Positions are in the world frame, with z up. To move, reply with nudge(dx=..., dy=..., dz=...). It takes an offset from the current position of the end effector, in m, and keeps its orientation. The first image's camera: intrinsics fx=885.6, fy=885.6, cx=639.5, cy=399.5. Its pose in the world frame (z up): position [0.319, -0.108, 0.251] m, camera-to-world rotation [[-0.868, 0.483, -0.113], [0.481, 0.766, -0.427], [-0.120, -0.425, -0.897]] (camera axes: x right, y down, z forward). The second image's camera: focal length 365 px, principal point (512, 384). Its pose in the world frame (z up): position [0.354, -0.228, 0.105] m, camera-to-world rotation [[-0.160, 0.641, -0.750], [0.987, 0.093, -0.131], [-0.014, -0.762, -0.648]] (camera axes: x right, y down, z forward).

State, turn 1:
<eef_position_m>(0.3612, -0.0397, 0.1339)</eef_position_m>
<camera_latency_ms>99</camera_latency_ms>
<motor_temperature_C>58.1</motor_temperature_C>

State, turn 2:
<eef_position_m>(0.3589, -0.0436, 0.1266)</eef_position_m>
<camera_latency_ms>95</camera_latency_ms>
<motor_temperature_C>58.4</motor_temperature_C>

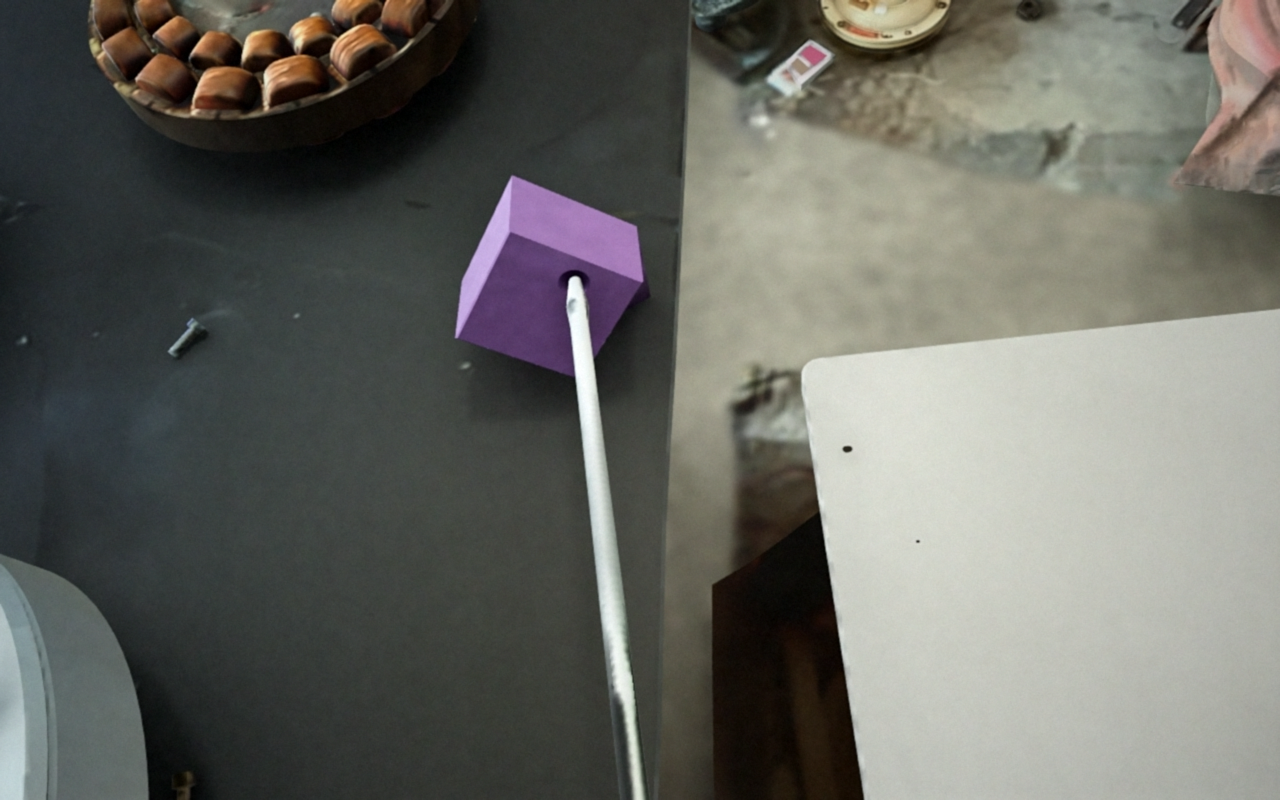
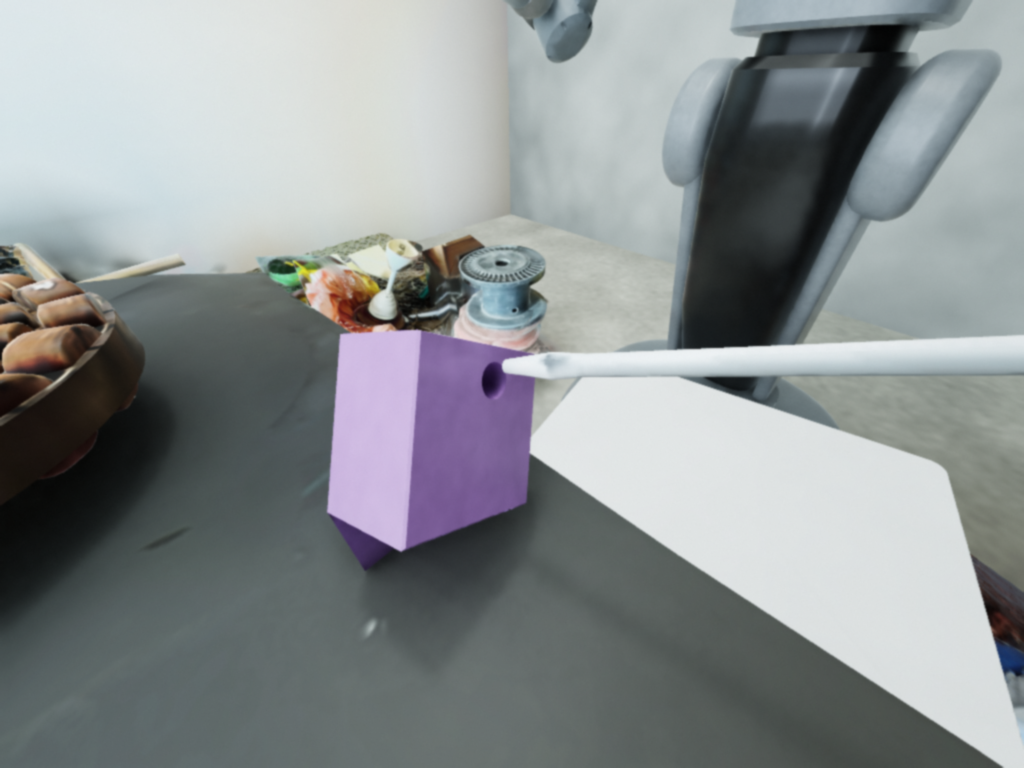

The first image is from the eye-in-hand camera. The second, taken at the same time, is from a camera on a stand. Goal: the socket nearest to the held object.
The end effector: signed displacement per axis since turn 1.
(-0.0023, -0.0039, -0.0073)
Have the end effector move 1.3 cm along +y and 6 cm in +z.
nudge(dx=0.0000, dy=0.0130, dz=0.0600)
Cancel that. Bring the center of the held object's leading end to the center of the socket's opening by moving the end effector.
nudge(dx=-0.0002, dy=-0.0028, dz=-0.0046)
